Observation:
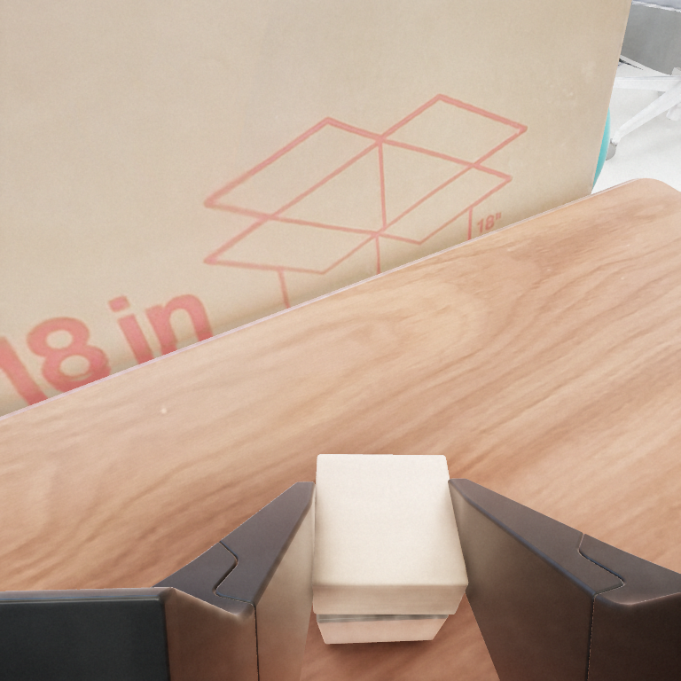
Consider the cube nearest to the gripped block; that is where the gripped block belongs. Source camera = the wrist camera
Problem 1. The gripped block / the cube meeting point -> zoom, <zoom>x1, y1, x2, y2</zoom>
<zoom>250, 440, 490, 680</zoom>
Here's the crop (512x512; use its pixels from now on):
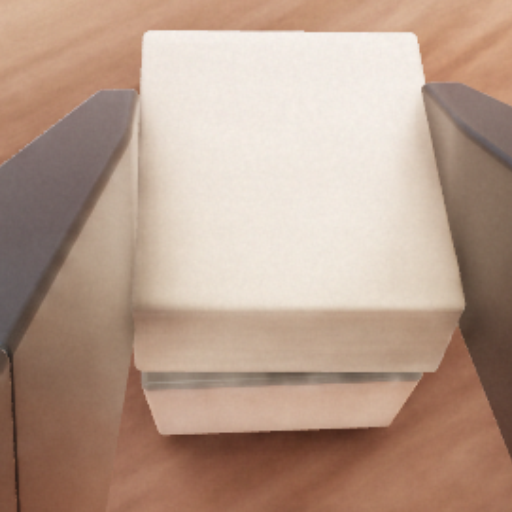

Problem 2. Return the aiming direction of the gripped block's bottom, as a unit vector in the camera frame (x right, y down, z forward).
[0.00, 0.74, 0.67]

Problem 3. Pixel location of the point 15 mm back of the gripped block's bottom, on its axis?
(287,156)

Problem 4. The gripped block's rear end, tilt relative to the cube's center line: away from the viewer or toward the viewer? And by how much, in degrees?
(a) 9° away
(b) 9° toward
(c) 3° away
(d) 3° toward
a

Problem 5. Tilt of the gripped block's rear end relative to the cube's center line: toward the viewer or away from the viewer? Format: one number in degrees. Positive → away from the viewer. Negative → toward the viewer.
9

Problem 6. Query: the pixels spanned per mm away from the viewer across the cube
9.5

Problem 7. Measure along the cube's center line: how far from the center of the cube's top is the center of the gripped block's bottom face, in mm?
4 mm

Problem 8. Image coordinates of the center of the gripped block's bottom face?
(278,228)

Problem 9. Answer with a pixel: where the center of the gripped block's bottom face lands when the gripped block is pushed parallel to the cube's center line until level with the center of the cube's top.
(276,239)

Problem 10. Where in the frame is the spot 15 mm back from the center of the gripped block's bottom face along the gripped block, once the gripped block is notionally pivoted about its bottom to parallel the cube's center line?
(286,180)

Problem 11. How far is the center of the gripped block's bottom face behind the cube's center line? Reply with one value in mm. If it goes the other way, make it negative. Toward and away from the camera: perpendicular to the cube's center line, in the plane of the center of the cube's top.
0

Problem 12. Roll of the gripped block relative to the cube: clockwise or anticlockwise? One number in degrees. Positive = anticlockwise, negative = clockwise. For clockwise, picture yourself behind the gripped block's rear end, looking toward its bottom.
-1

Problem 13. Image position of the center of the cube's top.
(273,234)

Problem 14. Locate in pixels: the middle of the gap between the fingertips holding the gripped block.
(262,139)

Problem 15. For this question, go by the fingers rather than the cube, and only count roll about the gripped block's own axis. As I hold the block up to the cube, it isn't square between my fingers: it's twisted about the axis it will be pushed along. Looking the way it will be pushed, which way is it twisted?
Clockwise

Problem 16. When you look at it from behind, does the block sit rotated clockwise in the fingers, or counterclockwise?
clockwise
